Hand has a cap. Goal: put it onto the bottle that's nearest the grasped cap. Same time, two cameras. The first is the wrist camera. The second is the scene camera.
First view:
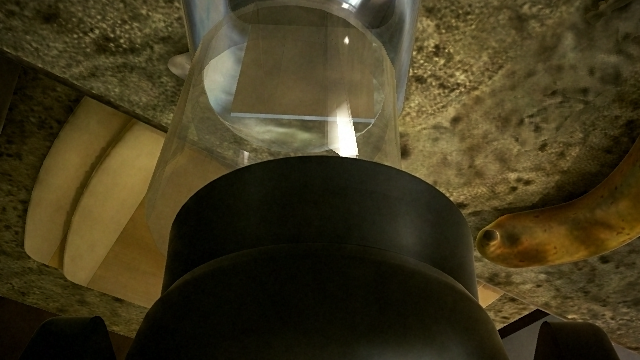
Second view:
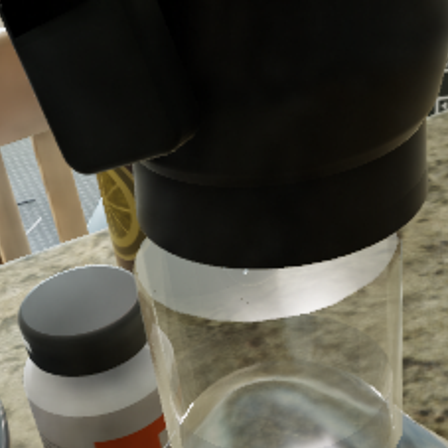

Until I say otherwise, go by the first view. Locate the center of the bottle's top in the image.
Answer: (274, 239)
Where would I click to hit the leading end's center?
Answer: (320, 259)
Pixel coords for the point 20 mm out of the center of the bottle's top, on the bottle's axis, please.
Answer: (260, 349)
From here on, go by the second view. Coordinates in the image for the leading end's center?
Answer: (276, 193)
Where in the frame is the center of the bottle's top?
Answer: (261, 244)
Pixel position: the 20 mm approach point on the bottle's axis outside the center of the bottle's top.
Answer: (249, 133)
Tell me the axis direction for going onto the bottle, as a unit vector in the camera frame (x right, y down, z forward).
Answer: [0.23, 0.76, 0.61]
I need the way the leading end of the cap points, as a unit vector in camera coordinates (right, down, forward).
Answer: [0.20, 0.77, 0.61]
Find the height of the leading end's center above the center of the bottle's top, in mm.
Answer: 4.9 mm
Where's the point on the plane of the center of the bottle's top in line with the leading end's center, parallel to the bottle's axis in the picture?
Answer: (278, 218)
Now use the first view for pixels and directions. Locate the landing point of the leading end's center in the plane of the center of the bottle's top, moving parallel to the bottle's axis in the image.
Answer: (322, 235)
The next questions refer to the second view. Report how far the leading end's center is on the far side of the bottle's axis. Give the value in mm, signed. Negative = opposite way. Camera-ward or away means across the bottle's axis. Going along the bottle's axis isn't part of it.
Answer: 7.5
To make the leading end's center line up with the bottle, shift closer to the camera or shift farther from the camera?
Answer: closer
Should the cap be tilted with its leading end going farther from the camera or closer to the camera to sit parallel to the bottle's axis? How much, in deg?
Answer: farther, 1°
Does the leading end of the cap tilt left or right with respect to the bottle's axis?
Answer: left
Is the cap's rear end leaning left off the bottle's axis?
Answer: no
